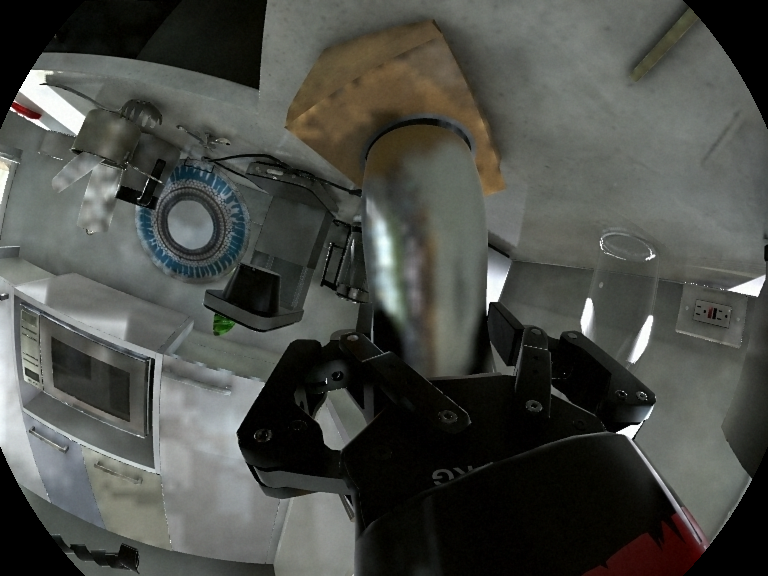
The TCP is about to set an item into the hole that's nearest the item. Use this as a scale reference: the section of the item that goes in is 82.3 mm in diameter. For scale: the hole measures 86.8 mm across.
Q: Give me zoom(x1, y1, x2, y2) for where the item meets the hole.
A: zoom(200, 50, 610, 460)
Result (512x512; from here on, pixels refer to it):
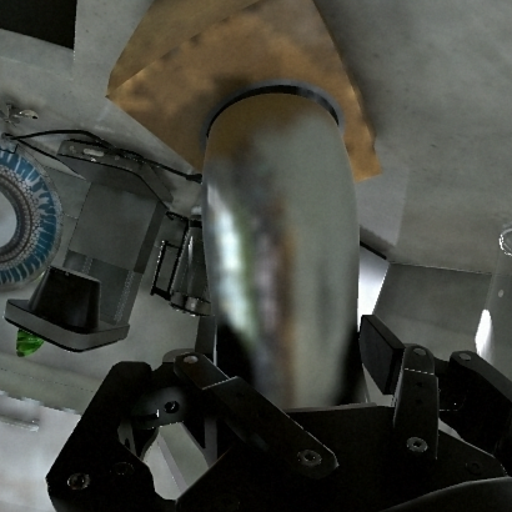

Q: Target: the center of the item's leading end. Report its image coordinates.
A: (273, 136)

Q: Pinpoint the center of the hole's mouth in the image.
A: (273, 137)

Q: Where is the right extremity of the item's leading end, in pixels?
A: (336, 129)

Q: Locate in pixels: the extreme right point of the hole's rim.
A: (338, 124)

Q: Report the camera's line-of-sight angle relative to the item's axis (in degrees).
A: 50

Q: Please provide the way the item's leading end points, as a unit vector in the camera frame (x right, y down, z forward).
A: [0.00, -0.97, 0.25]

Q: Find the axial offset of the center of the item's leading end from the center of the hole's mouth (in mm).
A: 7

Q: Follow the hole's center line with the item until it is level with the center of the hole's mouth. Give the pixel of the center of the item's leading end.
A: (272, 129)

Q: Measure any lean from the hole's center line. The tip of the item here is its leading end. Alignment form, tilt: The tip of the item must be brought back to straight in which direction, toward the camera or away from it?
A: The tip must be brought back 3° away from the camera.

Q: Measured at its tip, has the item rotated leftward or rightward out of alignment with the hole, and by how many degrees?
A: Rightward, 7°

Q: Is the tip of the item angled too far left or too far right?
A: Too far right

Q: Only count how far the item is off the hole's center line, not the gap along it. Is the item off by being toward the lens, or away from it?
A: Toward the lens, 8 mm.

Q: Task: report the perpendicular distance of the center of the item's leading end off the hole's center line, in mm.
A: 8

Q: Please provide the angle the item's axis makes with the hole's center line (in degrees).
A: 8
